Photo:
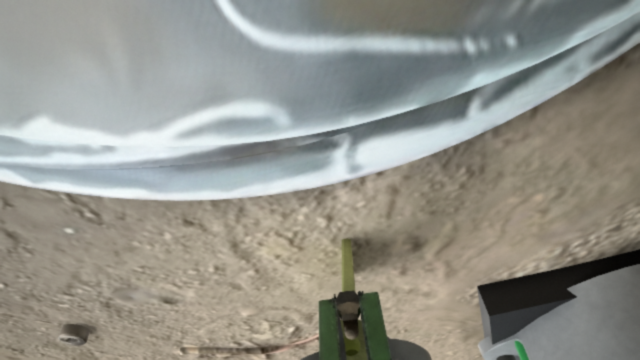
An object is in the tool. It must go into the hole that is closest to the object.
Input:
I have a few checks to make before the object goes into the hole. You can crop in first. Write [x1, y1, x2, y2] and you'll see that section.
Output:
[300, 260, 400, 360]
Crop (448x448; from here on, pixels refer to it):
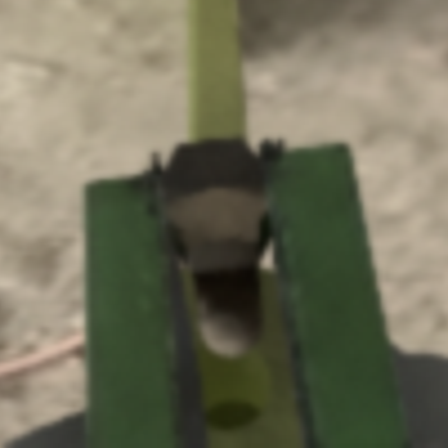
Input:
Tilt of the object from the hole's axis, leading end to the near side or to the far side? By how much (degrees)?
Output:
3 degrees to the near side
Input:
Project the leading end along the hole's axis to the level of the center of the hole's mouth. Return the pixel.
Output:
(233, 339)
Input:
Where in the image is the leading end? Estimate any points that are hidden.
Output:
(232, 328)
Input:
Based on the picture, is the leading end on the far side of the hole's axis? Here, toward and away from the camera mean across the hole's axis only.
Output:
Yes
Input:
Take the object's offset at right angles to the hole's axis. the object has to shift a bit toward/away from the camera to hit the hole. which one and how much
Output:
toward, 4 mm
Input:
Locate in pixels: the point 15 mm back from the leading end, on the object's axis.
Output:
(222, 247)
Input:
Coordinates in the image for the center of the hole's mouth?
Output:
(225, 383)
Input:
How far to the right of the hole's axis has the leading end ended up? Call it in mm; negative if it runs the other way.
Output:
1
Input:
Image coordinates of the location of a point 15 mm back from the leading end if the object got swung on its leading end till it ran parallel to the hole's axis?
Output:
(222, 256)
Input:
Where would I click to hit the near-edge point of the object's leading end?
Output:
(236, 359)
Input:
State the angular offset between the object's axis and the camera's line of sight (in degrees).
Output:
27
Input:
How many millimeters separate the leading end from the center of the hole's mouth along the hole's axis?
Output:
2 mm
